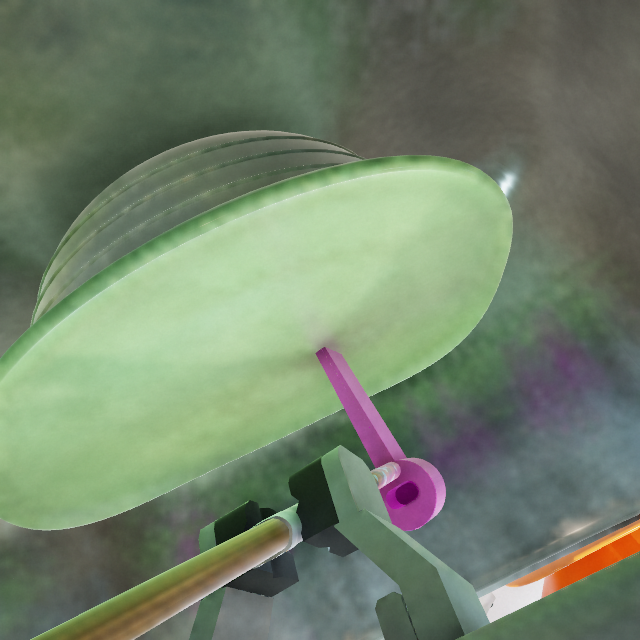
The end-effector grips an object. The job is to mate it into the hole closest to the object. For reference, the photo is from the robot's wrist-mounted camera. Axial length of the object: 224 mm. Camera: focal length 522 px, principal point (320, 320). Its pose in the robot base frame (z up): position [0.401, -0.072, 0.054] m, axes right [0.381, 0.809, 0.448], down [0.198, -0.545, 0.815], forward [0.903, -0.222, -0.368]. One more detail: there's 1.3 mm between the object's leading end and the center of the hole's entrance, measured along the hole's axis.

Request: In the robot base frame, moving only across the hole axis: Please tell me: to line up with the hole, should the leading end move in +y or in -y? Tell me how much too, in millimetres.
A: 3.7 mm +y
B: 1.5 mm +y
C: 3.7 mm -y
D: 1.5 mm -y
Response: B
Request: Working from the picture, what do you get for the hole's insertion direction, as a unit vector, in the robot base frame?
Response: [1.00, -0.01, 0.00]
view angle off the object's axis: 15°
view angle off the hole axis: 15°
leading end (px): (386, 474)
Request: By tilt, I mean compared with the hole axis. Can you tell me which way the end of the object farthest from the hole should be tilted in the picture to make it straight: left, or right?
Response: Left
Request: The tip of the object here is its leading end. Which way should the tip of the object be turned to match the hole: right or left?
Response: Right
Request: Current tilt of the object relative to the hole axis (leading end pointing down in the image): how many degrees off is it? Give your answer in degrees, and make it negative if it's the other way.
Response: -3
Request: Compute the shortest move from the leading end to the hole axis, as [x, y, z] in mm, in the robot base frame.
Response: [0.0, 1.5, 10.2]
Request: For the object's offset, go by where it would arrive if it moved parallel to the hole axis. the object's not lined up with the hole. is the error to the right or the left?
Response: to the left
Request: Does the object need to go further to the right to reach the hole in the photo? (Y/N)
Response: Y
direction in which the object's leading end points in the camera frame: [0.34, 0.15, 0.93]
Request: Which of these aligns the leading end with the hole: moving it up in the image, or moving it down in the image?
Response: down
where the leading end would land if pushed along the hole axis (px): (387, 474)
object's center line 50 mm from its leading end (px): (353, 492)
